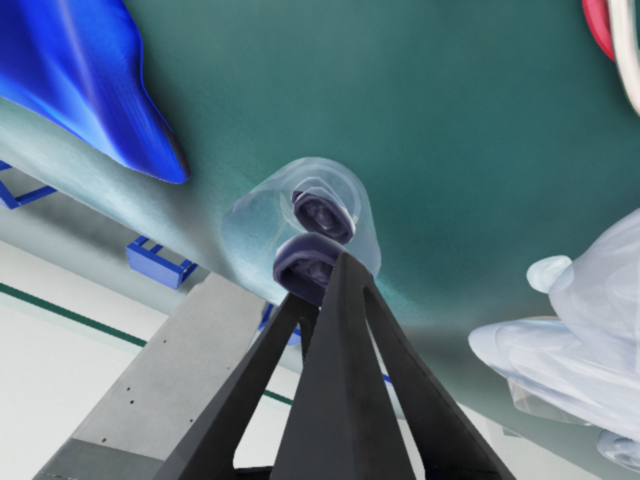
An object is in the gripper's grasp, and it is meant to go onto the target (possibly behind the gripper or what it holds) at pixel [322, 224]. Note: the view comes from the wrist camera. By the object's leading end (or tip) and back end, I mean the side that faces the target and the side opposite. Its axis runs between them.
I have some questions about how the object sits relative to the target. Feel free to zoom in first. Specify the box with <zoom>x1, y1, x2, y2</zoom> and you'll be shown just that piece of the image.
<zoom>200, 110, 450, 360</zoom>
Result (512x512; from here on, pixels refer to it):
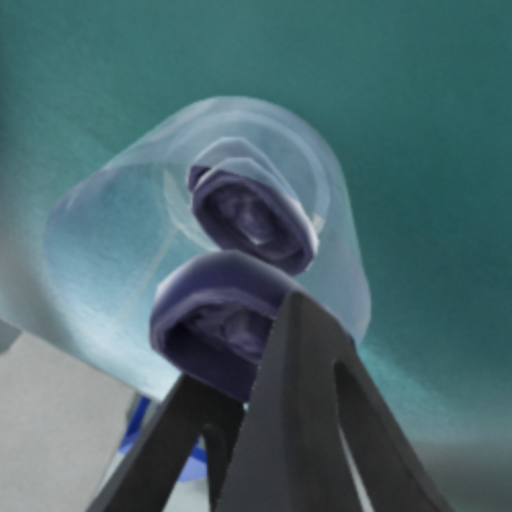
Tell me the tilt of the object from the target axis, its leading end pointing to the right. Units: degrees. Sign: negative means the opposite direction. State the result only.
-12
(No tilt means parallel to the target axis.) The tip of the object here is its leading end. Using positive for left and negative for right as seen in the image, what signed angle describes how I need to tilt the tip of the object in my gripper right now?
-12°
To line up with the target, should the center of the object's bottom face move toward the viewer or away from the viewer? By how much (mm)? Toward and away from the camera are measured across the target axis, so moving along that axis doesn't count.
away, 16.3 mm
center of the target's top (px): (251, 235)
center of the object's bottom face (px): (258, 318)
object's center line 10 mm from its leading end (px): (258, 353)
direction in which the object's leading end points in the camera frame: [0.03, -0.69, 0.72]
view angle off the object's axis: 51 degrees
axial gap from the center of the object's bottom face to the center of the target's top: 47.0 mm
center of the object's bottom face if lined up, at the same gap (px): (212, 341)
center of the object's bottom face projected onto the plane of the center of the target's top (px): (289, 207)
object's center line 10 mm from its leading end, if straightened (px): (249, 352)
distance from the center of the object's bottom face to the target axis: 18.8 mm
